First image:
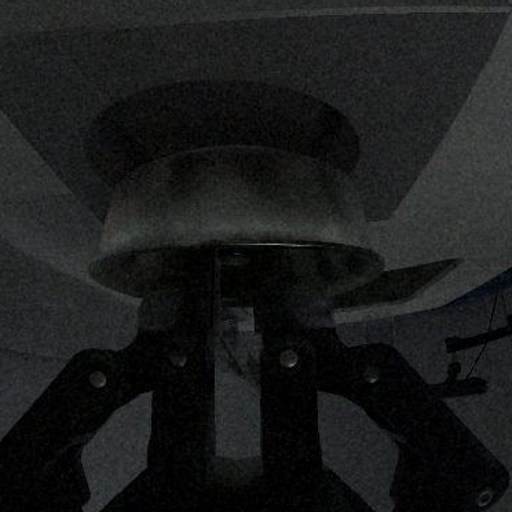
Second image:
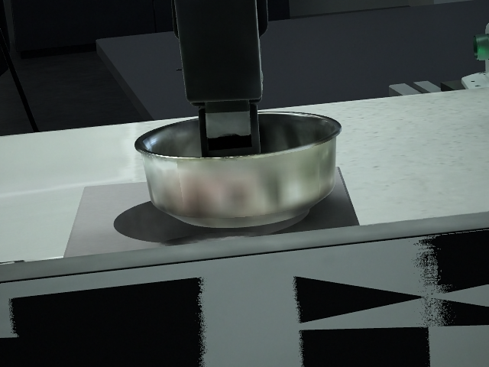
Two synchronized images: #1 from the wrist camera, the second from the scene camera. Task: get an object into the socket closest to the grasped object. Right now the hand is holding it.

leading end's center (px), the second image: [244, 209]
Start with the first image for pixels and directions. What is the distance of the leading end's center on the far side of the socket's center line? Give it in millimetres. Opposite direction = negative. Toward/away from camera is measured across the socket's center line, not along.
12
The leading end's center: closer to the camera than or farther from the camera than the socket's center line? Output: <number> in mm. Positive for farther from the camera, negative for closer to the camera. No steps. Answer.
12
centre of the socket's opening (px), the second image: [211, 215]
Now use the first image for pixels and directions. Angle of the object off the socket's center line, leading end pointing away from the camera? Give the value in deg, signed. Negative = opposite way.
0.5
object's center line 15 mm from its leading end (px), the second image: [241, 171]
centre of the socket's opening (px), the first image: [221, 168]
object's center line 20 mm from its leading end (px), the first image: [235, 252]
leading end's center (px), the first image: [234, 189]
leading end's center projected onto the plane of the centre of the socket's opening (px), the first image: [234, 187]
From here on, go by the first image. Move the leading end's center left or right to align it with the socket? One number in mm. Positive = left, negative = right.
4
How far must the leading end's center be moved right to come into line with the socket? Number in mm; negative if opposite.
-4
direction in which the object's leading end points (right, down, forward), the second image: [0.08, 0.97, 0.24]
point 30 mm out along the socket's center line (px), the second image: [205, 138]
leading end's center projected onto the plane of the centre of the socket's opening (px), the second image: [244, 210]
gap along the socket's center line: 0 mm
